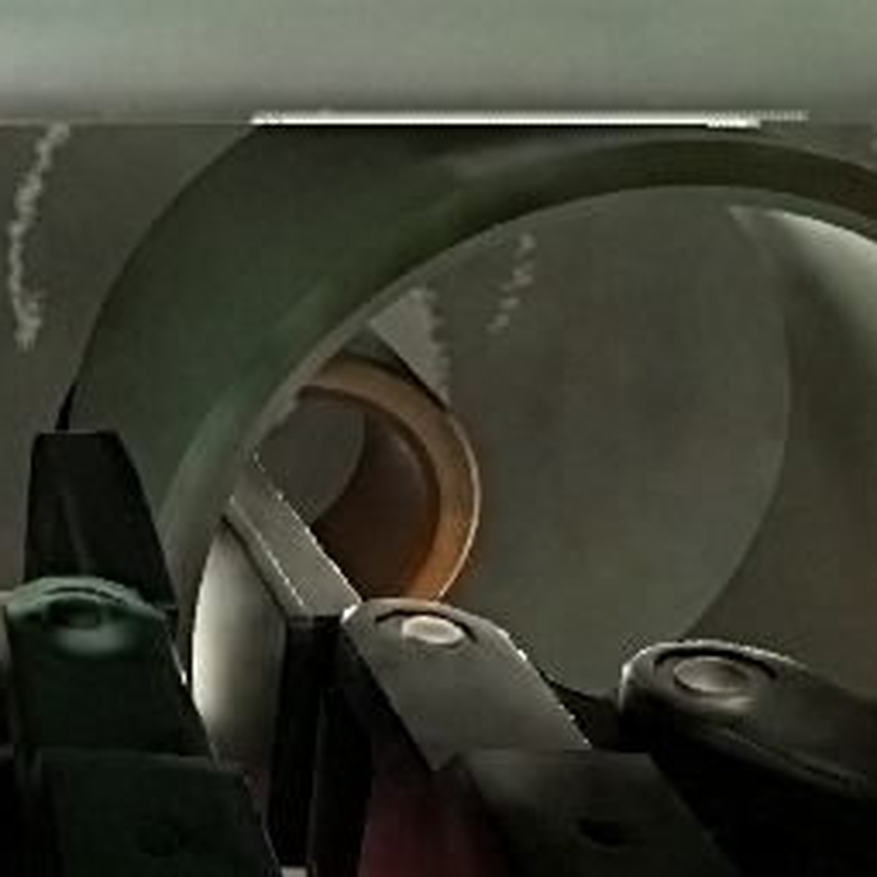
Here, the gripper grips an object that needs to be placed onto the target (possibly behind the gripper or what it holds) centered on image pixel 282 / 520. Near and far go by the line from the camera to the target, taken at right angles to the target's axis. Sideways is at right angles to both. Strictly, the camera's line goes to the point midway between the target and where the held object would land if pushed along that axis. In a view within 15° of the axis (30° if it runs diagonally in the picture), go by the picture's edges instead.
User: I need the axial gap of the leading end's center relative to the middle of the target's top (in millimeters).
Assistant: 10.2

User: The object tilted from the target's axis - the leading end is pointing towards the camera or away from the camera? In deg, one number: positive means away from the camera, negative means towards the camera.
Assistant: 3

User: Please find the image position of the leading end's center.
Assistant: (446, 444)

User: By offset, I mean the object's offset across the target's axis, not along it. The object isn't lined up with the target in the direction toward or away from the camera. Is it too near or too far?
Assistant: Too near

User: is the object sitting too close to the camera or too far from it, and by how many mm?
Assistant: too close to the camera, 2.5 mm

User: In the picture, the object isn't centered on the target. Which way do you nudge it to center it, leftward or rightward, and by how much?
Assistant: Leftward, 19.9 mm

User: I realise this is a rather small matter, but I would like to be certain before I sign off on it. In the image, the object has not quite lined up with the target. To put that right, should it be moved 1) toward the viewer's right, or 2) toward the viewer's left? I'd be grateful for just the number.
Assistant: 2

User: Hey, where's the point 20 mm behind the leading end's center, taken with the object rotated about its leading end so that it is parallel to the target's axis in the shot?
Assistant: (520, 525)

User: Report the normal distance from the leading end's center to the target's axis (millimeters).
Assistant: 20.0
